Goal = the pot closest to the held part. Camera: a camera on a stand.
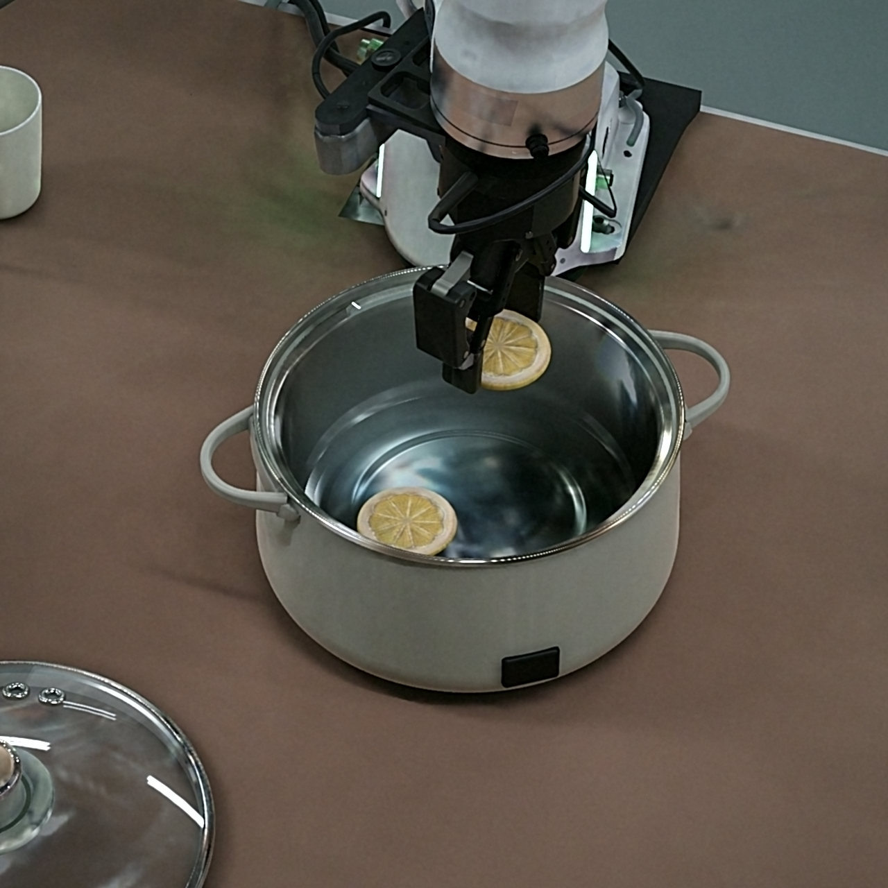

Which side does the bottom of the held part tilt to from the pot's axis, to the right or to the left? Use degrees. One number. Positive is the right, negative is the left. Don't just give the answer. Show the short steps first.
Bottom at (496, 351)
10 mm back along its center line: (498, 339)
If it were straight, that would be at (497, 338)
The difference has a component of 1.1 px to the right
At about 1.77 px/mm, that's 1.1 / 1.77 = 0.6 mm
Its back end leans asin(0.6 / 10) = 3° that way, so its bottom points to the left
Final answer: -3
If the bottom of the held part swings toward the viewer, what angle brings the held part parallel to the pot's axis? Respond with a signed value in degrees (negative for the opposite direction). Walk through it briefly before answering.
If it were straight, the held part would be seen about 47° from end-on
It's seen about 43° from end-on
Its back end leans 47 - 43 = 4° toward the viewer, so its bottom points away from the viewer
Final answer: 4
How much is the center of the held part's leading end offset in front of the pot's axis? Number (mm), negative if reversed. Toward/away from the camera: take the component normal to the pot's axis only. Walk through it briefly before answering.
Bottom at (496, 351), pot at (469, 418)
Gap along the axis ≈ 35.6 mm
Pushed straight in, it lands at (495, 396)
Its miss has a component of 22.3 px away from the viewer
Scale that way ≈ 1.21 px/mm
Offset = 22.3 / 1.21 = 18.4 mm
Final answer: -18.4
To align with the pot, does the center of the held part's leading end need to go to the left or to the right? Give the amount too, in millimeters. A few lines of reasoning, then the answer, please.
Bottom at (496, 351), pot at (469, 418)
Gap along the axis ≈ 35.6 mm
Pushed straight in, it lands at (495, 396)
Its miss has a component of 26.3 px to the right
Scale that way ≈ 1.74 px/mm
Offset = 26.3 / 1.74 = 15.1 mm
Final answer: Left, 15.1 mm
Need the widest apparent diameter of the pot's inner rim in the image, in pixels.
381 px
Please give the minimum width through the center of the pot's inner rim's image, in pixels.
265 px
